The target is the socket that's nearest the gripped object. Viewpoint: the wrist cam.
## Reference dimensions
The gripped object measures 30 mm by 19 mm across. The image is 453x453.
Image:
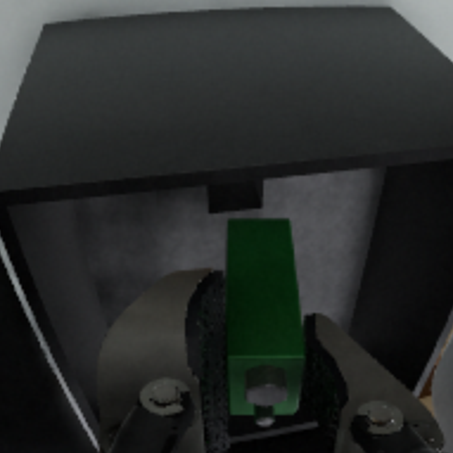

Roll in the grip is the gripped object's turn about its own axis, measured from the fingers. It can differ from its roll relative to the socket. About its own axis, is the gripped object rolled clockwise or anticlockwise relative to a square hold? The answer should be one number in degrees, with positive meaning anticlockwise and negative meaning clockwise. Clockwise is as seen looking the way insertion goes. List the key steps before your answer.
Across its leading end, its midline runs from [227, 251] to [287, 251]
Square in the fingers, that would run from [227, 251] to [287, 251]
So it's rolled about 0°
=> 0
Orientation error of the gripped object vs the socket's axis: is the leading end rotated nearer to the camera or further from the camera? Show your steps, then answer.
If it were straight, the gripped object would be seen about 47° from end-on
It's seen about 45° from end-on
Its tail end leans 47 - 45 = 2° nearer to the camera, so its leading end points further from the camera
=> further
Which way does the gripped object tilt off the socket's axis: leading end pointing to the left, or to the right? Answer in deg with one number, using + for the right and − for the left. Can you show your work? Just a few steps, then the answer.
Leading end at [257, 251]
50 mm back along its center line: [264, 390]
If it were straight, that would be at [298, 388]
The difference has a component of 33.3 px to the left
At about 3.94 px/mm, that's 33.3 / 3.94 = 8.5 mm
Its tail end leans asin(8.5 / 50) = 10° that way, so its leading end points to the right
=> 10
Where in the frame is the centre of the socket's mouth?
[235, 178]
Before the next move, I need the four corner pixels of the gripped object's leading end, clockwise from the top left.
[226, 215], [290, 216], [284, 282], [227, 283]
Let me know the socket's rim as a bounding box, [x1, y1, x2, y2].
[205, 138, 266, 214]
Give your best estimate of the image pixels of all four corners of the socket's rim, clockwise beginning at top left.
[205, 144], [266, 138], [262, 208], [208, 214]
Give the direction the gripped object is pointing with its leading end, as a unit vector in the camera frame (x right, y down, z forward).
[-0.09, -0.58, 0.81]
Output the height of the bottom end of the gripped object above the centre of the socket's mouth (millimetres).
35.8 mm
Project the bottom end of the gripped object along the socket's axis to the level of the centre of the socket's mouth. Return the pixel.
[237, 181]
